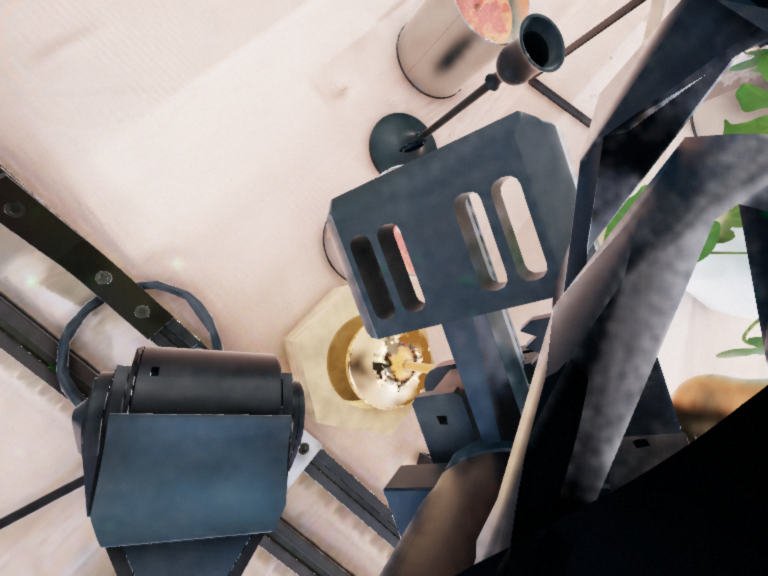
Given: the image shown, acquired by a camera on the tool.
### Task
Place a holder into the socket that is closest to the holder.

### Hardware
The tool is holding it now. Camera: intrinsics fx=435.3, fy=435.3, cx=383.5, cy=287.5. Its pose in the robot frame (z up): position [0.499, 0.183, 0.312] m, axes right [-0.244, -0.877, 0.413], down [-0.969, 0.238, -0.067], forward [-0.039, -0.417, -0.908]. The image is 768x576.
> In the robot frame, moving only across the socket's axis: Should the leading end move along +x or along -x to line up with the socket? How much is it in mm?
5 mm +x
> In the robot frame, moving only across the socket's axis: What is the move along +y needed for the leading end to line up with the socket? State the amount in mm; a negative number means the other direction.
+12
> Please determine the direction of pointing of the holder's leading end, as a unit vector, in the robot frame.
[-0.02, 0.00, -1.00]
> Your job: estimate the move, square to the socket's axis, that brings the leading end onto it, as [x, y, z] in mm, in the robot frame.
[5.2, 12.0, 0.0]
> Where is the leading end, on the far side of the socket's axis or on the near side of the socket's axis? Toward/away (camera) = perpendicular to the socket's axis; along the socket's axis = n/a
far side
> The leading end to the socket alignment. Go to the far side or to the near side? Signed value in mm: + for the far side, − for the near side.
-13
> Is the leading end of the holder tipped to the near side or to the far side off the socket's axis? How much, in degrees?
0 degrees
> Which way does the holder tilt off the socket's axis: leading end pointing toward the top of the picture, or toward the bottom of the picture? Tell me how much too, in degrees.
1 degree down
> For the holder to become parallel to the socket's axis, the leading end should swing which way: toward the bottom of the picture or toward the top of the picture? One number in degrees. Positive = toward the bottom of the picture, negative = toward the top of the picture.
-1
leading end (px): [388, 362]
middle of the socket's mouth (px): [372, 360]
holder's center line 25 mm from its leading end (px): [404, 364]
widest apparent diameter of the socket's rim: 96 px
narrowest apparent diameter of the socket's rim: 86 px
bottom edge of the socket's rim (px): [362, 408]
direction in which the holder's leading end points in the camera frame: [-0.41, 0.08, 0.91]
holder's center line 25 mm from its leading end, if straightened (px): [404, 365]
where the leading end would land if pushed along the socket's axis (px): [388, 362]
